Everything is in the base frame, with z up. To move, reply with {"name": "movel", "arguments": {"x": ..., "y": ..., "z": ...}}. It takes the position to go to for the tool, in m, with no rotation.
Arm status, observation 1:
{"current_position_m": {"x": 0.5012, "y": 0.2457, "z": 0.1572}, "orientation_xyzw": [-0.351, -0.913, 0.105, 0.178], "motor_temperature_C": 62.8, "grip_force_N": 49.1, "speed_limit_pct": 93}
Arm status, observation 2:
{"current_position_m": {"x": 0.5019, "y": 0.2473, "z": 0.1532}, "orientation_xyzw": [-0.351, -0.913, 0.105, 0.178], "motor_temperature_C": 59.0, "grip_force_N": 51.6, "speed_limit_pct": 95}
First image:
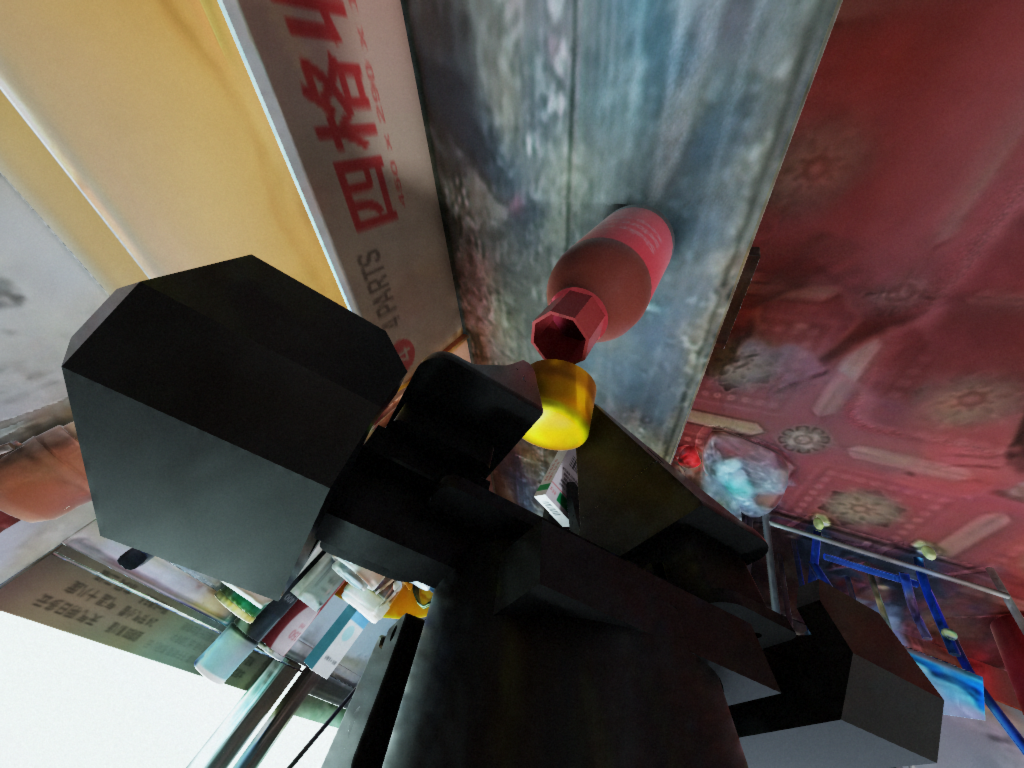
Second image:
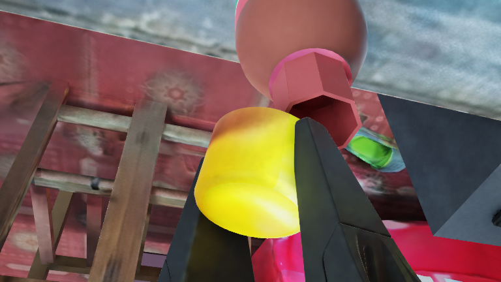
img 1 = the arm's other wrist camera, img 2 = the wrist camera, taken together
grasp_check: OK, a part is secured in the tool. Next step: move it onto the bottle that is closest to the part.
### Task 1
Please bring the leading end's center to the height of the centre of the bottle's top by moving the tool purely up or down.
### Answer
{"name": "movel", "arguments": {"x": 0.5019, "y": 0.2473, "z": 0.1457}}
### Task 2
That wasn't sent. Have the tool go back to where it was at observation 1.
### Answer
{"name": "movel", "arguments": {"x": 0.5012, "y": 0.2457, "z": 0.1572}}
